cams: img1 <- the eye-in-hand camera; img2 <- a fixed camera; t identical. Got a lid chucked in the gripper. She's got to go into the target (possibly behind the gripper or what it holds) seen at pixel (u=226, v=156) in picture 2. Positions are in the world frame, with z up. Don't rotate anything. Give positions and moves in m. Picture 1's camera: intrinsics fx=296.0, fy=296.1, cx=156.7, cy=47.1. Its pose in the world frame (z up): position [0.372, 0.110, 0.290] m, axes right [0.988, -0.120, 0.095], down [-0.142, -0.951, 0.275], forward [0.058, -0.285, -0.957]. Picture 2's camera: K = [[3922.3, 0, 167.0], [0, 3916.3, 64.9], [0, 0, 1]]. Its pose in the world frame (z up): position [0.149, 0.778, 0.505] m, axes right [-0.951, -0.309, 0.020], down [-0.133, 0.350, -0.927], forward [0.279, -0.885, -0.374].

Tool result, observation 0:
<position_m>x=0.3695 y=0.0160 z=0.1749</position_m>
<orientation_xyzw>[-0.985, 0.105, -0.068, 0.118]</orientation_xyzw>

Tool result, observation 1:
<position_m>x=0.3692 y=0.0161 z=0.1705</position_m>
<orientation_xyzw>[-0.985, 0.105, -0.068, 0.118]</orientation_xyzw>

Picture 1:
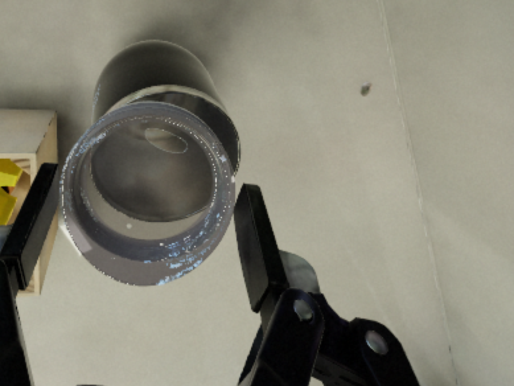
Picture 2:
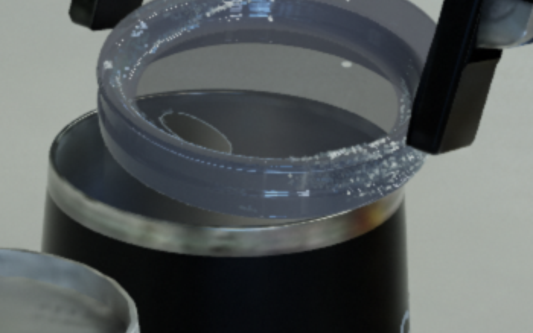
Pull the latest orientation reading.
[-0.985, 0.105, -0.068, 0.118]
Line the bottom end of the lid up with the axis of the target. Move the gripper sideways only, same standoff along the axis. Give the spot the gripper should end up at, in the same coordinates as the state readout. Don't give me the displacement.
x=0.3788 y=0.0150 z=0.1705
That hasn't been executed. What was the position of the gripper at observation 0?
x=0.3695 y=0.0160 z=0.1749
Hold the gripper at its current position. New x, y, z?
x=0.3692 y=0.0161 z=0.1705
